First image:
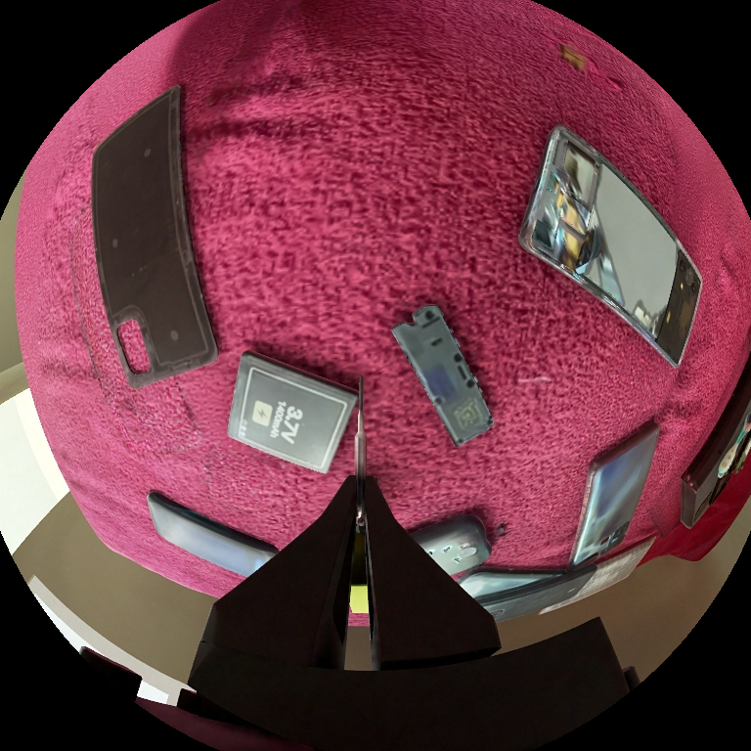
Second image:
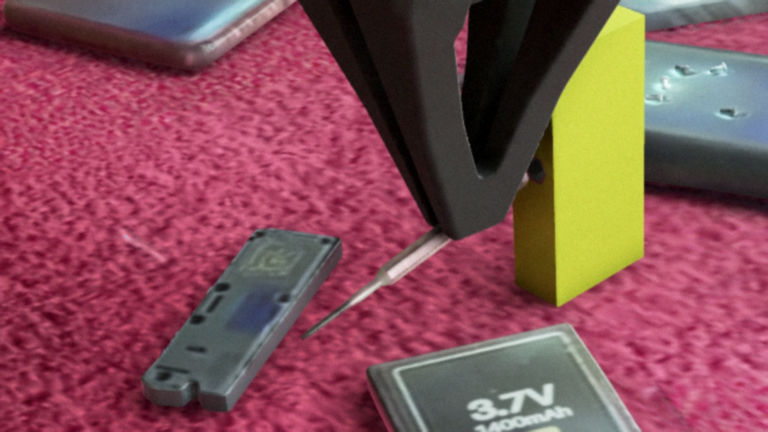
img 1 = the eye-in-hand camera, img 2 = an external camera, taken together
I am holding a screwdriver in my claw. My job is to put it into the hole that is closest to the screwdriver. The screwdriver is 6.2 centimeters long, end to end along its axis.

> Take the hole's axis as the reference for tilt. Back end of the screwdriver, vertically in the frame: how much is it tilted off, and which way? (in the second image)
8°, down
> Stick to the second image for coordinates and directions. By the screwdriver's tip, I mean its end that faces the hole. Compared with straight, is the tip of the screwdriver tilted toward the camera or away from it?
The tip is tilted 12° toward the camera.
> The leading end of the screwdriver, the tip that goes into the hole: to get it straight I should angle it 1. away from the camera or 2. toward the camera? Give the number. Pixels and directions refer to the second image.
1
